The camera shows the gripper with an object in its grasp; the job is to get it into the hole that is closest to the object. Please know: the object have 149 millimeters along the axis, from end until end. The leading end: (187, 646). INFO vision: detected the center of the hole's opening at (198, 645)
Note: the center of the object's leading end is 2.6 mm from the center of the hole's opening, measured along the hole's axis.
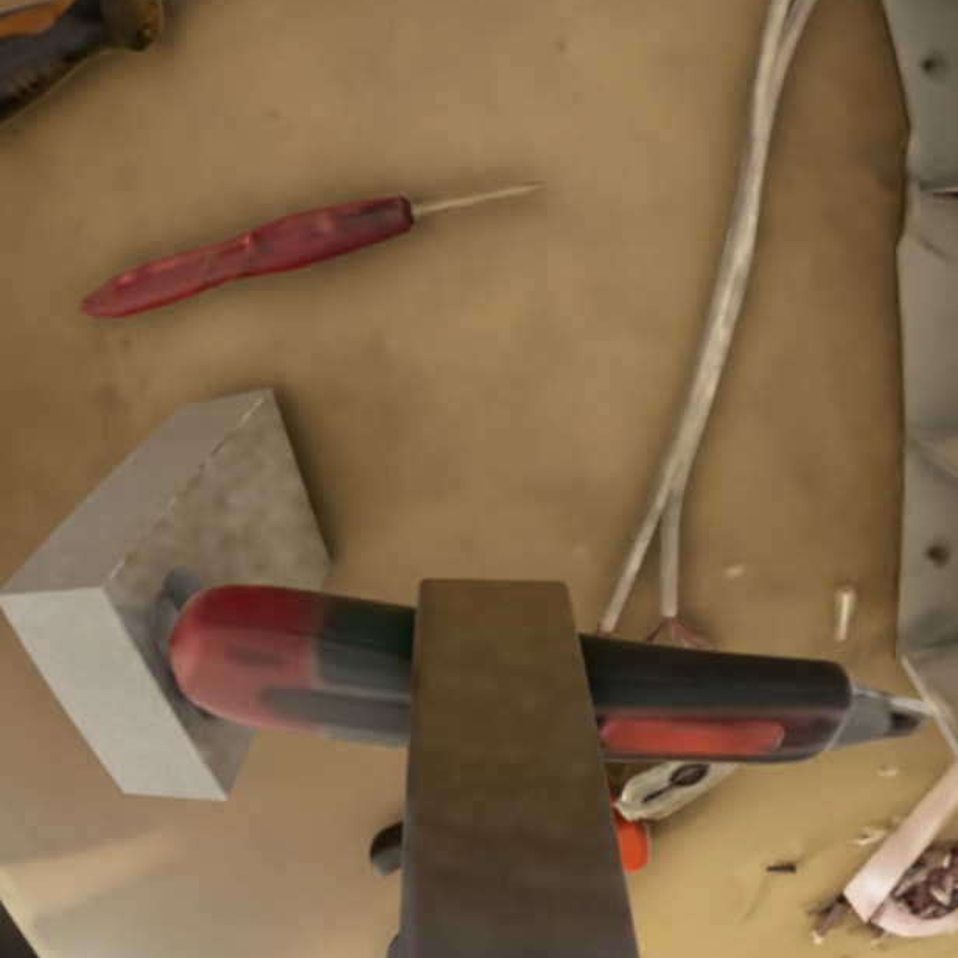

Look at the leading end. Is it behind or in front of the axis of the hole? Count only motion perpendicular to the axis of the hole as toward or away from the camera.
In front
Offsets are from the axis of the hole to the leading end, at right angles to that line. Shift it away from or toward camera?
Away
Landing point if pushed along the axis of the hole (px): (176, 647)
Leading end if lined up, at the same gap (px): (208, 645)
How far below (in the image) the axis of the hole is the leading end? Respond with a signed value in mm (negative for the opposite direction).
0
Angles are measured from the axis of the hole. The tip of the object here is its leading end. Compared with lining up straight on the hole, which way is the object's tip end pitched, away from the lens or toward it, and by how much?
Toward the lens, 10.3°
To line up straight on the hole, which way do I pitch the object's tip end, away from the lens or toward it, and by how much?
Away from the lens, 10.3°
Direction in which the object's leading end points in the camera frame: [-0.99, -0.10, 0.02]
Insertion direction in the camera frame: [-0.98, 0.11, 0.17]
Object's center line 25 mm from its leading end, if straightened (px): (297, 641)
